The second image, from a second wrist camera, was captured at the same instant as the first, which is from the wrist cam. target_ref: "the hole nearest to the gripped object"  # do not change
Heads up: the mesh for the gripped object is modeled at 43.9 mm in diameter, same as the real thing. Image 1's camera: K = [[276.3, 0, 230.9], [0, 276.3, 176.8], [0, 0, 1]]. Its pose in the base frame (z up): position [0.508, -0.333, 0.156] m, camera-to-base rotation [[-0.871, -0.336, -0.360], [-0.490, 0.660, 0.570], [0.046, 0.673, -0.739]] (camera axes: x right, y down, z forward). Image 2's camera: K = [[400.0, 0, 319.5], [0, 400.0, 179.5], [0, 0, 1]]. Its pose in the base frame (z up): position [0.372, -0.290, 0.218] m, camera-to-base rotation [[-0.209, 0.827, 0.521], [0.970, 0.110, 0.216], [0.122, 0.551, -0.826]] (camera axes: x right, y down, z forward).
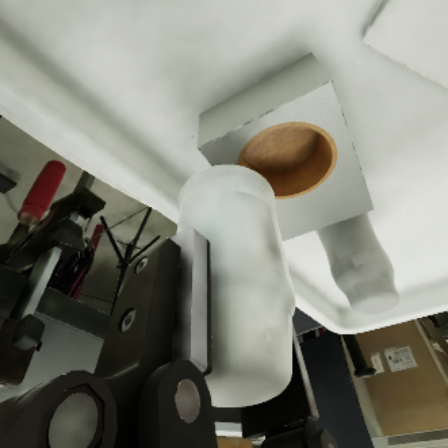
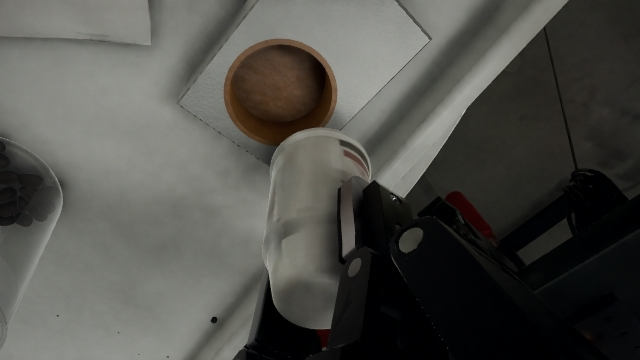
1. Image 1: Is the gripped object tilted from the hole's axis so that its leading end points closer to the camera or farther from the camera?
farther
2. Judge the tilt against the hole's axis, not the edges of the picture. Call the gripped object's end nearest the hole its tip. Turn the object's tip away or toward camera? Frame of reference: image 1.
toward
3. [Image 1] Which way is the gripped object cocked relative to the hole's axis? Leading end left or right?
left
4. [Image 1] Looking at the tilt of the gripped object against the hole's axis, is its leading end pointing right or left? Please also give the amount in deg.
left, 2°
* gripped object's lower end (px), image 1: [226, 204]
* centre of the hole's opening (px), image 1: [286, 165]
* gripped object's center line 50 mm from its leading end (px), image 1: [232, 309]
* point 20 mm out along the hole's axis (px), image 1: [295, 194]
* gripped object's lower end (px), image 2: [320, 170]
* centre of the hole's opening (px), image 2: [281, 96]
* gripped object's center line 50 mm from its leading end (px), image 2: [320, 254]
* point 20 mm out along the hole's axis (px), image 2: [283, 115]
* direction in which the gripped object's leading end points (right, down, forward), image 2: [0.00, -0.58, 0.81]
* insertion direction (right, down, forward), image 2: [-0.12, -0.55, 0.83]
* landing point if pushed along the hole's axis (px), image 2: [315, 149]
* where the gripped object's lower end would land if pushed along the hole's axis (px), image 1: [225, 176]
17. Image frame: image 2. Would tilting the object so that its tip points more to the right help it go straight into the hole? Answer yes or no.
no
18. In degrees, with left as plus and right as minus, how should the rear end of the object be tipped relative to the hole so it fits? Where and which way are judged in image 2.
-7°
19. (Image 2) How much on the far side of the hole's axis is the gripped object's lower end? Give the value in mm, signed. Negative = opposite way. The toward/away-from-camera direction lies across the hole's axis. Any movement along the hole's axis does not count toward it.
29
